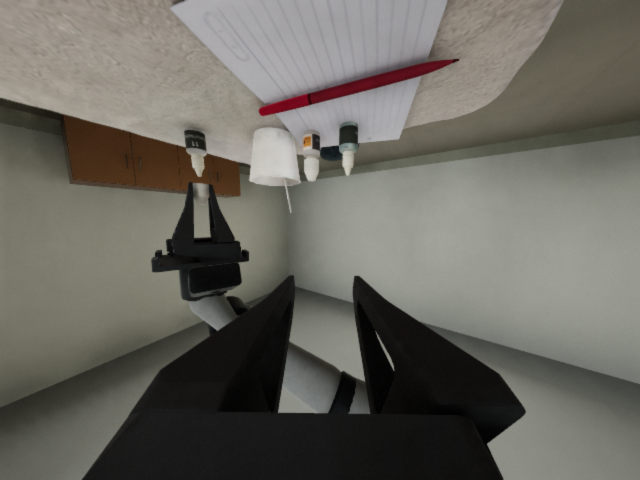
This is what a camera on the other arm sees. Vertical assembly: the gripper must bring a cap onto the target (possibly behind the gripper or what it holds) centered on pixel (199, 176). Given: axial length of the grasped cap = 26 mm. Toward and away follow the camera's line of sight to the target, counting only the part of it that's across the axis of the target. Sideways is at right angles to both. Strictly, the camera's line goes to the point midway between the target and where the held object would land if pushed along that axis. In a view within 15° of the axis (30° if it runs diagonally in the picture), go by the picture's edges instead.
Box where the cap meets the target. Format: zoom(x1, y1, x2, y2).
zoom(160, 130, 260, 230)
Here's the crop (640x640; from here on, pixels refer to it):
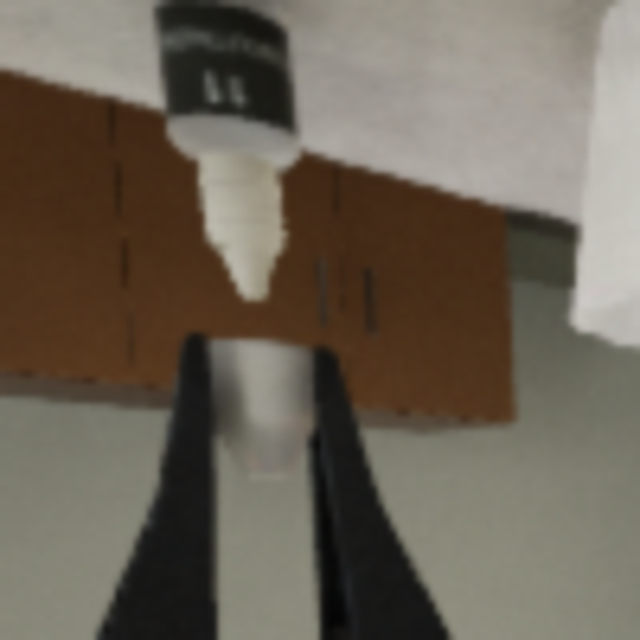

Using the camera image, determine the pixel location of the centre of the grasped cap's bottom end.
(255,346)

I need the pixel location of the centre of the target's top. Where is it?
(252,298)

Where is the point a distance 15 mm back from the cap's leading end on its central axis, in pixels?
(263,423)

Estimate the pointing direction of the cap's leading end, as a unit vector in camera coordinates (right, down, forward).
[-0.01, -0.99, -0.15]

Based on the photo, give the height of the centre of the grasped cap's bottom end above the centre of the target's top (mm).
9.8 mm

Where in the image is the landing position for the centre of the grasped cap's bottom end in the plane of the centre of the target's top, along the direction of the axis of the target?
(252,296)

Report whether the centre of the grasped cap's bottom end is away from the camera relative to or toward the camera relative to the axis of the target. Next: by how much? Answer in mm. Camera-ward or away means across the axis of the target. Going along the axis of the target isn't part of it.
Unclear from this view: probably between 25.0 mm toward and 4.0 mm away. A closer look or another angle would help.
